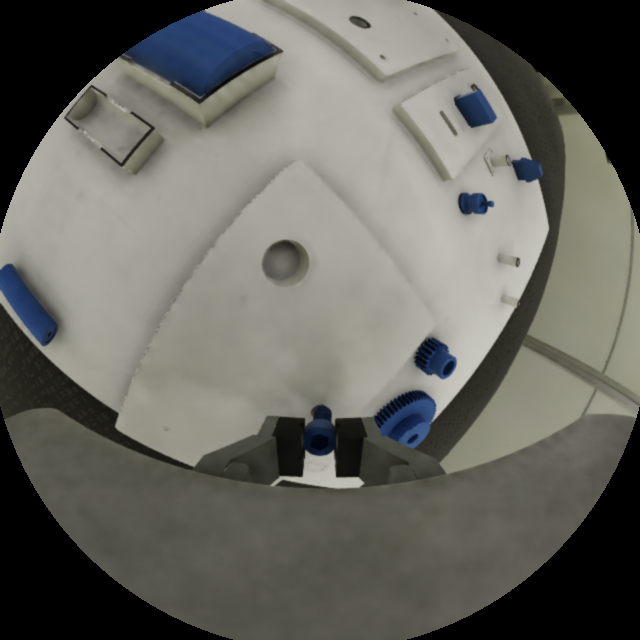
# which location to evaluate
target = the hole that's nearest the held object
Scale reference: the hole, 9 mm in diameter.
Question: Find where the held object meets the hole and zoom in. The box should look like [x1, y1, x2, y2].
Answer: [270, 380, 370, 480]
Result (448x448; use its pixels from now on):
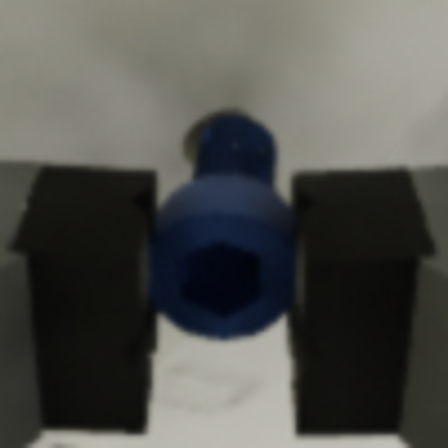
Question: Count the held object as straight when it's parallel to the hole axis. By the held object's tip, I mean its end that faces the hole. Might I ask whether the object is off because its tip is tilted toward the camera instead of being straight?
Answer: No
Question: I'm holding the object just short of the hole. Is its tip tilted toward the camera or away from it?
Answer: Away from the camera.
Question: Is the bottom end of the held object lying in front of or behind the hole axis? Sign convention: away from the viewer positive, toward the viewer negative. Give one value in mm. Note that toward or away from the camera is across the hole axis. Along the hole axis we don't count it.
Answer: -4
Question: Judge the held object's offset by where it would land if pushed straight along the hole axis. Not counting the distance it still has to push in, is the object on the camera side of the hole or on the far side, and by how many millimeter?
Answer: On the camera side, 4 mm.
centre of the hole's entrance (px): [222, 140]
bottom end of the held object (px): [238, 148]
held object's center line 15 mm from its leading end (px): [229, 210]
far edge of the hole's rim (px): [234, 164]
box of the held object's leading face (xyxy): [200, 114, 276, 182]
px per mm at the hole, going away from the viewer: 5.9
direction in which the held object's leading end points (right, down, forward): [0.06, 0.01, 1.00]
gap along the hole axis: 5 mm
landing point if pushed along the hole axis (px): [221, 116]
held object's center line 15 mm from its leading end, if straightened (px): [290, 249]
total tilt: 31.1°
